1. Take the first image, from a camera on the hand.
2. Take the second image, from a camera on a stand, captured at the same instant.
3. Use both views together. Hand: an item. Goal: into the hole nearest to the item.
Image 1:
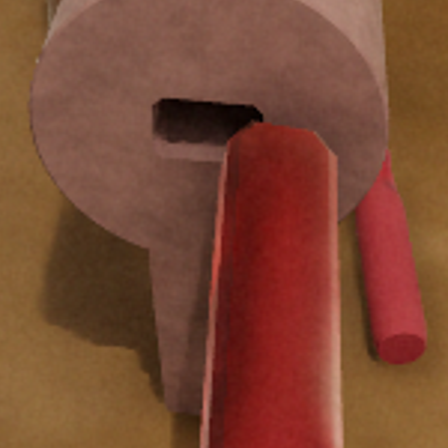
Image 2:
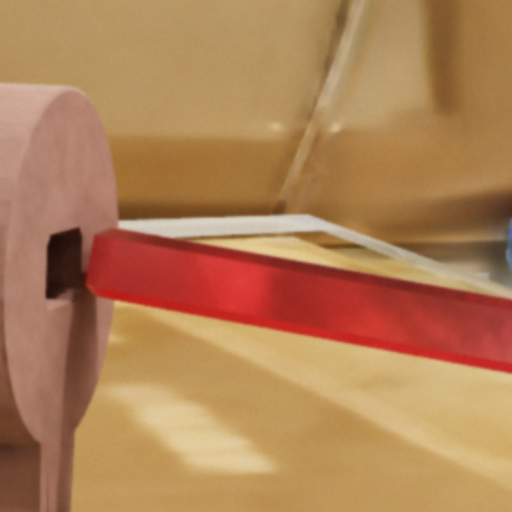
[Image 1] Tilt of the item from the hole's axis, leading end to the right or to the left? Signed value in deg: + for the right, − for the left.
-1
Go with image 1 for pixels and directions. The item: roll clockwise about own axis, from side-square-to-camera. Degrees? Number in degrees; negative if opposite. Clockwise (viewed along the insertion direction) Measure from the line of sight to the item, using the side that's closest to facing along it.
10
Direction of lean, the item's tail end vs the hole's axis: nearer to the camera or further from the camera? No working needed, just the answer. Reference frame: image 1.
further
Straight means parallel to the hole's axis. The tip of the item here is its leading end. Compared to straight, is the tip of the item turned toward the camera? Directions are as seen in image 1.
Yes
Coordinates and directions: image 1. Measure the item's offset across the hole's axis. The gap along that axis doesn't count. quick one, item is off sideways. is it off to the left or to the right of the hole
to the right
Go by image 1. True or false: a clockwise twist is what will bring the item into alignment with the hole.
False
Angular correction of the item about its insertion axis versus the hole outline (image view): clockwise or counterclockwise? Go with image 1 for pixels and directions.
counterclockwise
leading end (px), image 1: (278, 144)
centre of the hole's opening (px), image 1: (206, 131)
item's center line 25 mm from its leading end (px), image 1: (274, 242)
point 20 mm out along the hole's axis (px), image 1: (196, 198)
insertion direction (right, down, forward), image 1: [-0.01, -0.62, 0.79]
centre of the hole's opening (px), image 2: (64, 268)
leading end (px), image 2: (97, 260)
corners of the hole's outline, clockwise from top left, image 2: (47, 235), (82, 226), (80, 299), (45, 311)
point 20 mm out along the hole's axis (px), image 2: (161, 274)
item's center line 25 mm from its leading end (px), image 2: (216, 281)
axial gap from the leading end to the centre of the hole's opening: 2.3 mm
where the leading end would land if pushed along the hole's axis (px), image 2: (86, 259)
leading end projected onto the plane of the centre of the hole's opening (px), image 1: (278, 136)
